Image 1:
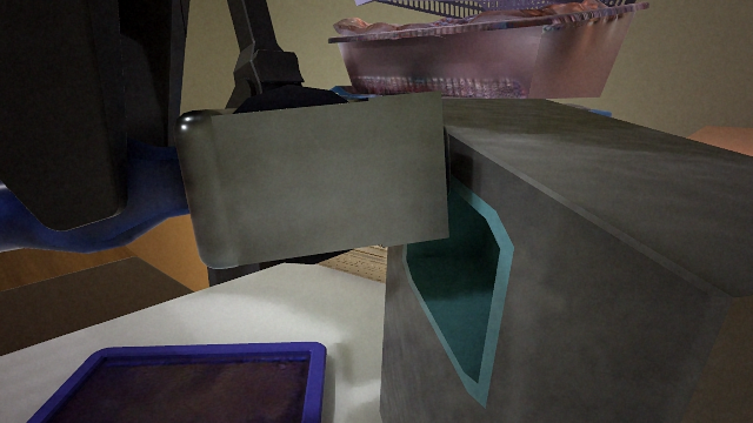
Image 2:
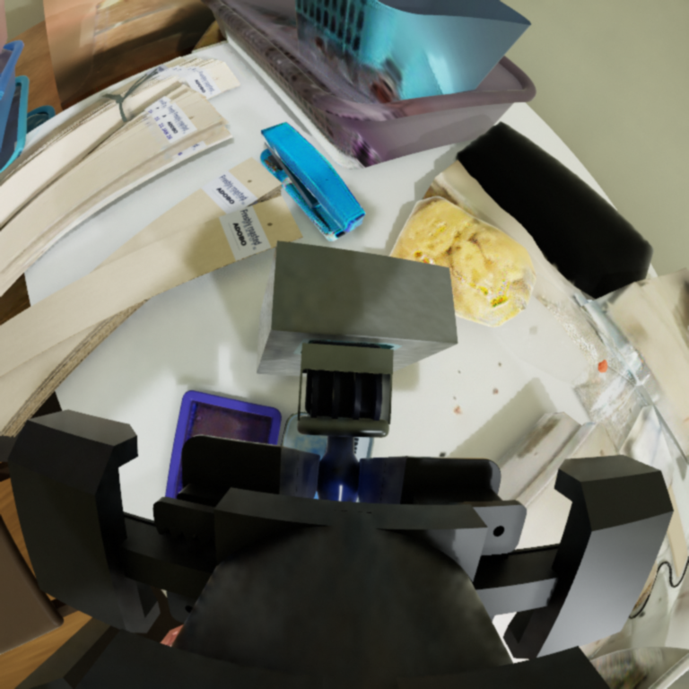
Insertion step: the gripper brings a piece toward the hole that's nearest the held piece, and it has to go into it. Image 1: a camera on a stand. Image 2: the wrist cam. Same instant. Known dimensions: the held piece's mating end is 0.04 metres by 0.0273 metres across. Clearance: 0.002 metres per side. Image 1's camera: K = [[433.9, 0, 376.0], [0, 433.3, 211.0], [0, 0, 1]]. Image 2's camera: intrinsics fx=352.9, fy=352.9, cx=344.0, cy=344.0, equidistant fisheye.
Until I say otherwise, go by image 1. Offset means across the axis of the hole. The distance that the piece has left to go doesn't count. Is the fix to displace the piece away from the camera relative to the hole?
Yes

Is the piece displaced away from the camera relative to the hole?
No

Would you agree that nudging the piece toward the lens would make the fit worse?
Yes

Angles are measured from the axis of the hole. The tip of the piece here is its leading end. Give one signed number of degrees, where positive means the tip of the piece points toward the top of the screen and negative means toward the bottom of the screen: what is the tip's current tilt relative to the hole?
4.4

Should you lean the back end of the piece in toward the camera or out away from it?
toward

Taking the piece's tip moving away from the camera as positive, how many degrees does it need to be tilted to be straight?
3.8°

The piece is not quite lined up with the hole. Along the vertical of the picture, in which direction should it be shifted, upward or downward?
Downward

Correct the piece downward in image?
Yes

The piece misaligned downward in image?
No
